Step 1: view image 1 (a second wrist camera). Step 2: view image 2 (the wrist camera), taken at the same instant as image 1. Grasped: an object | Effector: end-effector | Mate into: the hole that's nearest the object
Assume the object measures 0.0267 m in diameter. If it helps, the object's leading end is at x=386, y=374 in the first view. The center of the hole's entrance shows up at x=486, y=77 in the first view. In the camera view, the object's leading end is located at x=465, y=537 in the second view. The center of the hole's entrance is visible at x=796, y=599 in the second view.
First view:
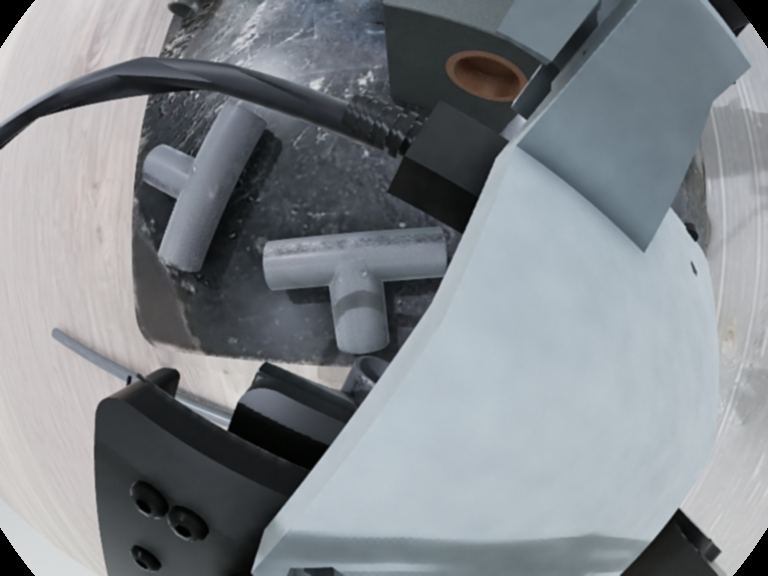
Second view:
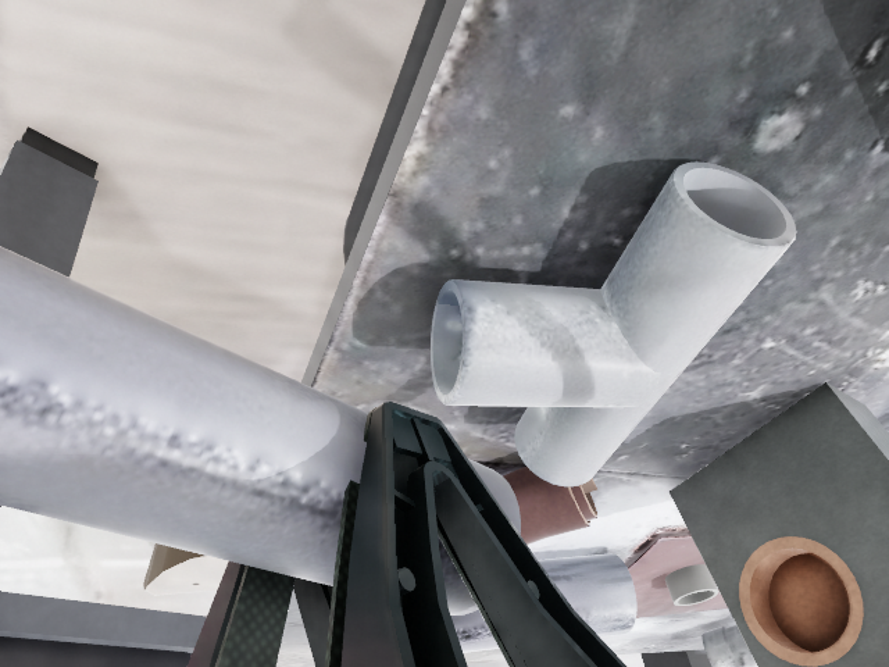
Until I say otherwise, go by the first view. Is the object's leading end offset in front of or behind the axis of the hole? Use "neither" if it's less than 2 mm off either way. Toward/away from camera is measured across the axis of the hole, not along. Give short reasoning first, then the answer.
The first view: leading end at x=386, y=374, hole at x=486, y=77
The second view: leading end at x=465, y=537, hole at x=796, y=599
Let g be the gap along the axis, d the offset away from the first view's camera, and s the offset to the right in the first view
s ≈ 0.0 mm
In the first view it looks 104.7 mm out along the axis: 0.82 g + 0.57 d = 104.7
In the second view it looks -0.3 mm across the axis (down is positive): -0.76 d + 0.65 s = -0.3
Solving: g = 127.4 mm, d = 0.4 mm
Final answer: neither

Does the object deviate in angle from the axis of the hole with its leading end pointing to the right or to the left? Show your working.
Leading end at x=386, y=374
10 mm back along its center line: x=375, y=393
If it were straight, that would be at x=378, y=395
The difference has a component of 3.3 px to the left
At about 2.47 px/mm, that's 3.3 / 2.47 = 1.3 mm
Its rear end leans asin(1.3 / 10) = 7° that way, so its leading end points to the right
Final answer: Right

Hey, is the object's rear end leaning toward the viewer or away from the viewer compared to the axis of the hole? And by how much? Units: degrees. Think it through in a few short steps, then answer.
If it were straight, the object would be seen about 113° from end-on
It's seen about 114° from end-on
Its rear end leans 114 - 113 = 1° away from the viewer, so its leading end points toward the viewer
Final answer: 1 degree away

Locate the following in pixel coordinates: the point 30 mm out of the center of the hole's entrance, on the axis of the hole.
x=468, y=137

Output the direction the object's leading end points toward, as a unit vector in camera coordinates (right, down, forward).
[0.44, -0.88, -0.18]

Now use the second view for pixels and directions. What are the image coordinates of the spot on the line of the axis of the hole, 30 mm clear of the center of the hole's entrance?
x=742, y=589

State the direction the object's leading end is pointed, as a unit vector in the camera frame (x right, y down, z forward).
[0.70, 0.42, 0.58]

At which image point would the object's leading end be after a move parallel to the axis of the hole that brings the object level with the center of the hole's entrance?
x=796, y=597

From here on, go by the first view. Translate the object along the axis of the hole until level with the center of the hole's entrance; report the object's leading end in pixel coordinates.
x=486, y=78
